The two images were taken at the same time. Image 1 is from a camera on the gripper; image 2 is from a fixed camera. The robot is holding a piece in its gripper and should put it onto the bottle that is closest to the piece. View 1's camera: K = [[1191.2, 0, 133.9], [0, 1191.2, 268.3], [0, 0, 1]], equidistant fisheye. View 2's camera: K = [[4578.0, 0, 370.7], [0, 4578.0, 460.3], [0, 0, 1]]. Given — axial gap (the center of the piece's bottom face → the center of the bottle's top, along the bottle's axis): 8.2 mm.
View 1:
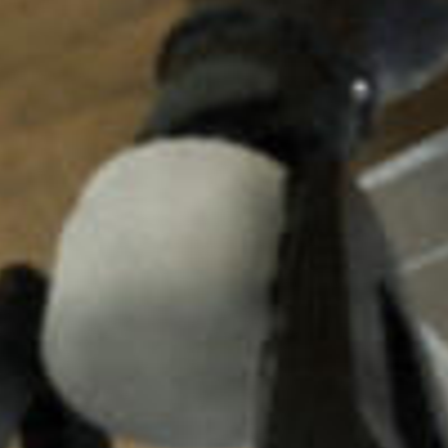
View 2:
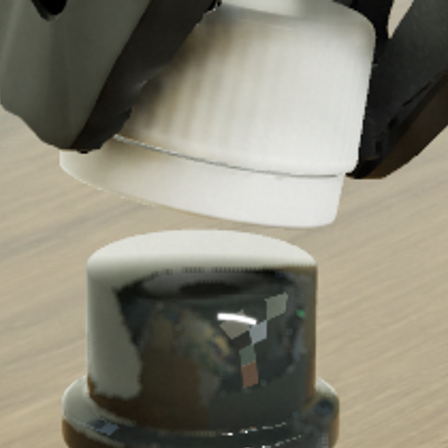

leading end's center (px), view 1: (201, 234)
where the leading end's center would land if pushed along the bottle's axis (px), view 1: (222, 183)
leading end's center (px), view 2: (196, 193)

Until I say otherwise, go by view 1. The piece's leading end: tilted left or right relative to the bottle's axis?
left

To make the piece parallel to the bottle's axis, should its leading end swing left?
no
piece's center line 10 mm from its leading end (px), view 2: (216, 99)
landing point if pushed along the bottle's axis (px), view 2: (195, 269)
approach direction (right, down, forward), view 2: [-0.02, 0.93, 0.37]
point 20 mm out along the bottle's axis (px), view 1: (172, 311)

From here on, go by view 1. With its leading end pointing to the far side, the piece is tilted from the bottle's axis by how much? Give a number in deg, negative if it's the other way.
10

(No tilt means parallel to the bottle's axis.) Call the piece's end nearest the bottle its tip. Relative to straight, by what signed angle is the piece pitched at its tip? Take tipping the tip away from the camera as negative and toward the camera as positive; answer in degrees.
-10°
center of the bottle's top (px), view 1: (228, 180)
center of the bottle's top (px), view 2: (201, 266)

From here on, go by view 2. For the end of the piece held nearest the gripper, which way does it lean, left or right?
right

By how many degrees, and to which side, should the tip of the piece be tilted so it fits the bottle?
12° to the right
